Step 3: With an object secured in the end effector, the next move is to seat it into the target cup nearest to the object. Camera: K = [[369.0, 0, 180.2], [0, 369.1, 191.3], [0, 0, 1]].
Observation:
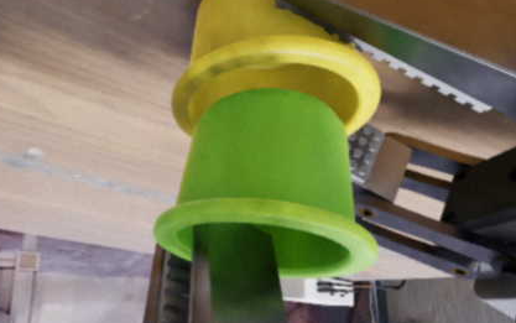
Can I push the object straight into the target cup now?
Not yet. Tilt the object's rear end 4 degrees right and 6 degrees away from the camera, pivoting on its leading end. Then push it straight in.
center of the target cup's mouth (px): x=269, y=117
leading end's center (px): x=267, y=131
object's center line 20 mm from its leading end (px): x=261, y=198
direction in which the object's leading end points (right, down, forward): [0.16, -0.91, 0.39]
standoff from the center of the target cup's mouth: 4.7 mm
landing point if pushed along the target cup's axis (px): x=267, y=116
